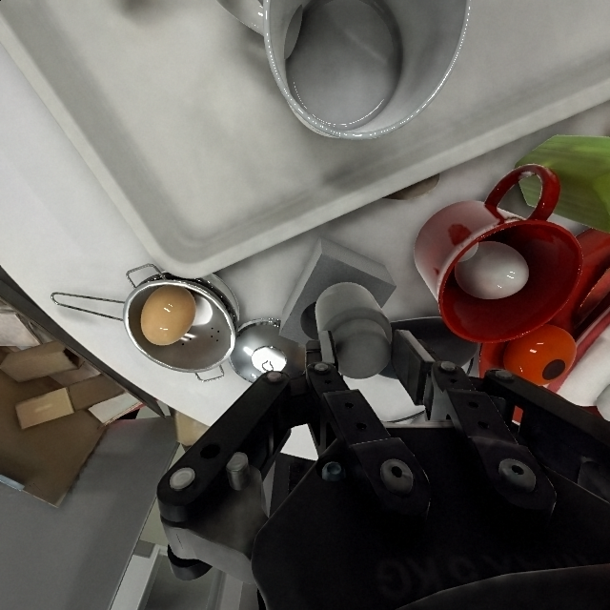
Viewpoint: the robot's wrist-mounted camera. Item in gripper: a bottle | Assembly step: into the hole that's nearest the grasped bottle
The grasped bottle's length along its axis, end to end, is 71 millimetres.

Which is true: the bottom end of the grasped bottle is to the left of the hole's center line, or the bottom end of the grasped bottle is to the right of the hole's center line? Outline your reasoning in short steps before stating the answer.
Leading end at [344, 308], hole at [327, 321]
Gap along the axis ≈ 20.8 mm
Pushed straight in, it lands at [342, 295]
Its miss has a component of 18.2 px to the right
Scale that way ≈ 1.22 px/mm
Offset = 18.2 / 1.22 = 14.9 mm
So: Right
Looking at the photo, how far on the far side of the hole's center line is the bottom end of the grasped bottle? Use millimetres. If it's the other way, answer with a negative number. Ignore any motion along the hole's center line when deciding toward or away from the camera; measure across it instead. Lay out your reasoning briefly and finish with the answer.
Leading end at [344, 308], hole at [327, 321]
Gap along the axis ≈ 20.8 mm
Pushed straight in, it lands at [342, 295]
Its miss has a component of 23.9 px nearer to the camera
Scale that way ≈ 1.05 px/mm
Offset = 23.9 / 1.05 = 22.8 mm
So: -22.8
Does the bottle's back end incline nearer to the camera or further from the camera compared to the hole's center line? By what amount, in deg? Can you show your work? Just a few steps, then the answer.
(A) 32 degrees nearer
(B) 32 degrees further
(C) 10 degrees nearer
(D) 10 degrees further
If it were straight, the bottle would be seen about 31° from end-on
It's seen about 21° from end-on
Its back end leans 31 - 21 = 10° nearer to the camera, so its leading end points further from the camera
So: C
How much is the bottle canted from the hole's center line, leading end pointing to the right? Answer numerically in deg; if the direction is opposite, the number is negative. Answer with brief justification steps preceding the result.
Leading end at [344, 308]
50 mm back along its center line: [356, 337]
If it were straight, that would be at [352, 350]
The difference has a component of 4.9 px to the right
At about 1.7 px/mm, that's 4.9 / 1.7 = 2.9 mm
Its back end leans asin(2.9 / 50) = 3° that way, so its leading end points to the left
So: -3
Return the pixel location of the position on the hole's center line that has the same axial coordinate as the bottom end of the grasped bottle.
[328, 335]
